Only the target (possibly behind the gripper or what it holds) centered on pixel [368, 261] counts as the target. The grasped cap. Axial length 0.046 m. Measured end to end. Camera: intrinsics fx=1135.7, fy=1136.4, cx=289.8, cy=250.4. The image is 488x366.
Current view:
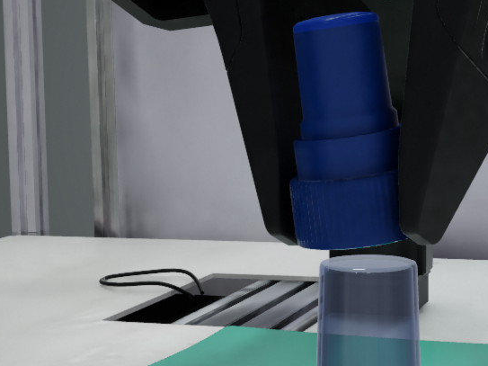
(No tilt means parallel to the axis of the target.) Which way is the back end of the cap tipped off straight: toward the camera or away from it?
The back end is tipped toward the camera.
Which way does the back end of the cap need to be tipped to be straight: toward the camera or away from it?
The back end needs to be tipped away from the camera.
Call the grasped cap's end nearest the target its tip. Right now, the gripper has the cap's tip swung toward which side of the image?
Right
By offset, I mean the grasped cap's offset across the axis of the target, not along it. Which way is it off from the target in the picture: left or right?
Left
